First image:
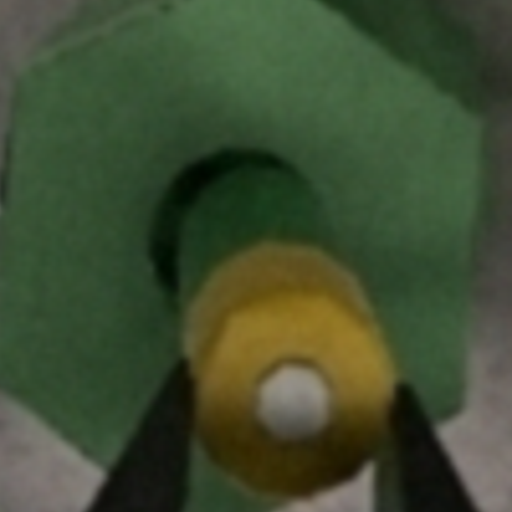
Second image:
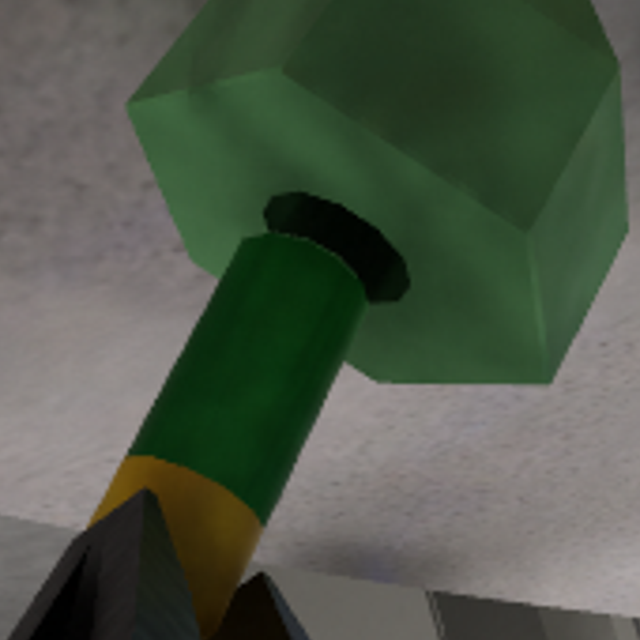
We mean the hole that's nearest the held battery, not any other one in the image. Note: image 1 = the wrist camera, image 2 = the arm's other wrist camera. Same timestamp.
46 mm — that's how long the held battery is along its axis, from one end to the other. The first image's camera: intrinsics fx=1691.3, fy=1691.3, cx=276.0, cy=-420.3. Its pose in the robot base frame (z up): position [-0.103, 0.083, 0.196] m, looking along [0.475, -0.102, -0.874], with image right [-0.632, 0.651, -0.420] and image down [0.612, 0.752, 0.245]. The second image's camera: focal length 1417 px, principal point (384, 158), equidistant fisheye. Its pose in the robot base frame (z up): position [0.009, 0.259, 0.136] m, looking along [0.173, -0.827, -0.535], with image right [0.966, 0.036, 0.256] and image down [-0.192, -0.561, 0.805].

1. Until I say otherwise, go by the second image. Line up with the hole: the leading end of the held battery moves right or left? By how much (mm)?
right, 1.5 mm
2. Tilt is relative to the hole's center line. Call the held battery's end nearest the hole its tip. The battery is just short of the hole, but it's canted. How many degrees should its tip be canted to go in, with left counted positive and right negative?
-5°
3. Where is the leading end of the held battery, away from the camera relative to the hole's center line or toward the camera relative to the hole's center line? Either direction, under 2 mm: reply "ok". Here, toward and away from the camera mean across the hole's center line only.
ok
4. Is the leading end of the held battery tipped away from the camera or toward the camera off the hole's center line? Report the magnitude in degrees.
away, 4 degrees
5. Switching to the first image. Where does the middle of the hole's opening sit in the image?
(239, 243)
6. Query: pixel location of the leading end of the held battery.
(257, 245)
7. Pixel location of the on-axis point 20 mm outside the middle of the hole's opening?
(261, 276)
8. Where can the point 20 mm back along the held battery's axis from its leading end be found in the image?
(271, 303)
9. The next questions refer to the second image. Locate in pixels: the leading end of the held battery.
(304, 273)
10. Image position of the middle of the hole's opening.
(335, 249)
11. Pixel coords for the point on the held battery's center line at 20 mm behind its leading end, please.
(232, 415)
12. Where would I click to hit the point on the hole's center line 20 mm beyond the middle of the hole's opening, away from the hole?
(249, 383)
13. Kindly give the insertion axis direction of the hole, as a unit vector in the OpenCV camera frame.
[0.46, -0.71, 0.53]
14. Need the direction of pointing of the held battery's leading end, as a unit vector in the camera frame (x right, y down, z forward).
[0.36, -0.73, 0.58]
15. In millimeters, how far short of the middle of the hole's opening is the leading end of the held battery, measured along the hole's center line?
4.9 mm
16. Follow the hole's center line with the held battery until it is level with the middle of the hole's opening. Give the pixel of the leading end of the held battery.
(325, 242)
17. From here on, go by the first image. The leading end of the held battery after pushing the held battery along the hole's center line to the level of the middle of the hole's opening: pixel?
(252, 237)
